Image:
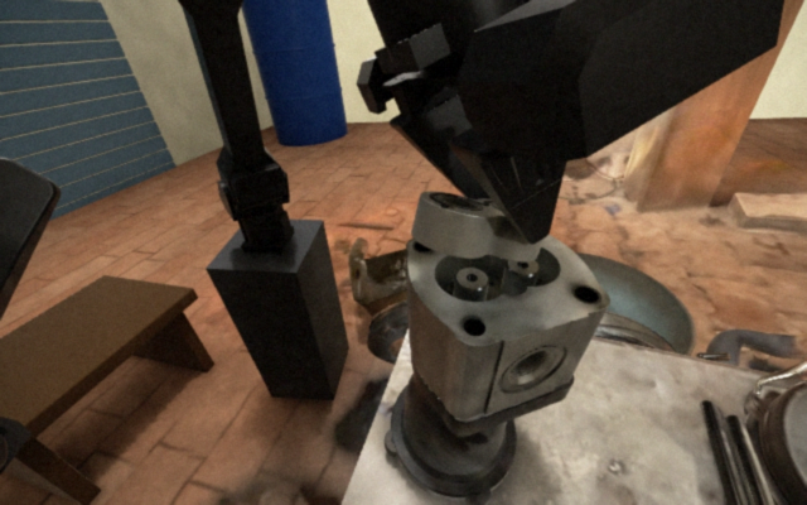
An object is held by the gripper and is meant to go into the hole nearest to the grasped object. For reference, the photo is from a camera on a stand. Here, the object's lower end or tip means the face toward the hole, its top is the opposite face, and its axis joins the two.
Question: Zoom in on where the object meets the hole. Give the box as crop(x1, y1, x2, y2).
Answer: crop(300, 120, 610, 430)
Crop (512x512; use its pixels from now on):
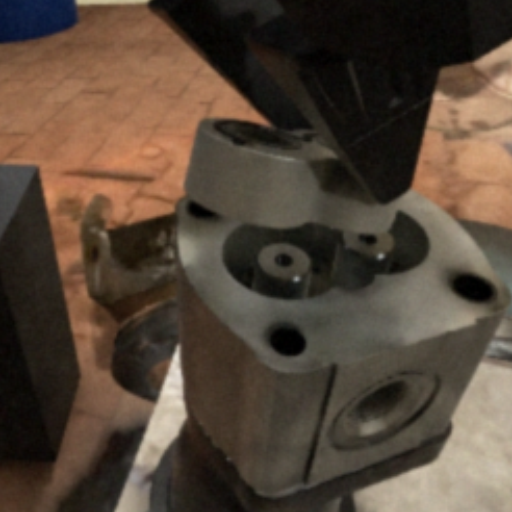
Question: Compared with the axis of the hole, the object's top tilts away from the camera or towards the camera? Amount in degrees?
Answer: away, 19°
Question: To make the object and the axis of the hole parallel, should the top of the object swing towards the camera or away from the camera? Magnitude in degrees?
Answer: towards, 19°
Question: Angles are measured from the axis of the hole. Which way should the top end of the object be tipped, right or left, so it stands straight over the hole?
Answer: It should be tipped left.
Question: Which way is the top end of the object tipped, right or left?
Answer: It's tipped right.
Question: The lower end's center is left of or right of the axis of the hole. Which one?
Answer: left
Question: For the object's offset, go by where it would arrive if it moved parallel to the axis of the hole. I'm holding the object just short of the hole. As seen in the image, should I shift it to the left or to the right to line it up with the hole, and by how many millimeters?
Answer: To the right, 14 mm
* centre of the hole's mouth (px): [325, 244]
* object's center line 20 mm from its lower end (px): [306, 148]
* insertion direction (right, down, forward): [0.02, 0.78, 0.62]
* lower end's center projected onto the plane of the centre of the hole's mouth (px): [283, 241]
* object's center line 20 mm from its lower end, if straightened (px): [295, 154]
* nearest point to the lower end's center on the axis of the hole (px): [333, 207]
